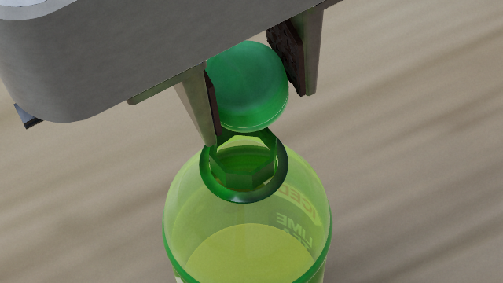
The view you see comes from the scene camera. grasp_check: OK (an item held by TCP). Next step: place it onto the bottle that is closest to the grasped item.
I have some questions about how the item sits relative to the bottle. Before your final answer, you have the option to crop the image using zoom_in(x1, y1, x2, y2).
zoom_in(170, 40, 350, 220)
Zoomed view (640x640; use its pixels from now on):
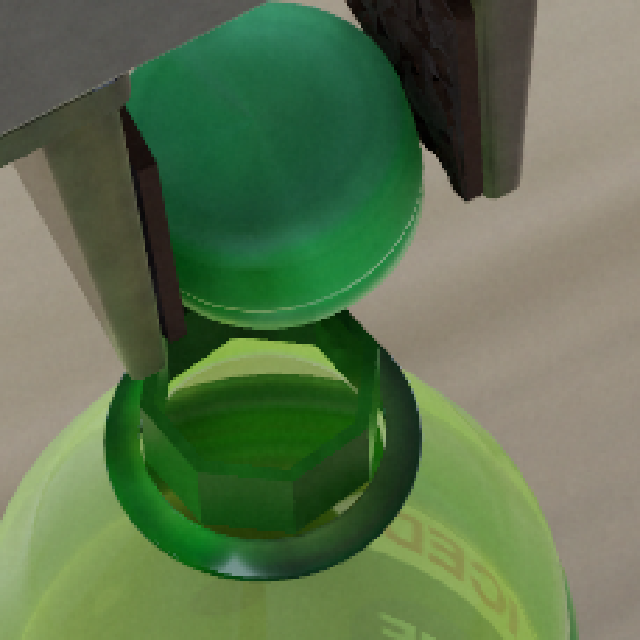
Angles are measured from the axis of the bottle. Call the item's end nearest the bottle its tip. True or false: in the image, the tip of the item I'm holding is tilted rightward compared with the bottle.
True
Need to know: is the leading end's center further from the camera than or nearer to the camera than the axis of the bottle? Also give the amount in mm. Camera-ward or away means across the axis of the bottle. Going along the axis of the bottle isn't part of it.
Further, 12 mm
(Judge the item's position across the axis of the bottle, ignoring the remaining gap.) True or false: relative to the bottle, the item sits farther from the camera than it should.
True
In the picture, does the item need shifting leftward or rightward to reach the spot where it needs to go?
It needs shifting leftward.
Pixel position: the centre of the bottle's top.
(259, 375)
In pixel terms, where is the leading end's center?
(278, 200)
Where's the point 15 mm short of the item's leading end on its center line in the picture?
(255, 122)
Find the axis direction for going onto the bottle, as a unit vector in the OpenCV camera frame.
[0.02, 0.48, 0.88]
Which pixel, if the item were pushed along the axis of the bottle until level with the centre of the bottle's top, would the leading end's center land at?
(281, 272)
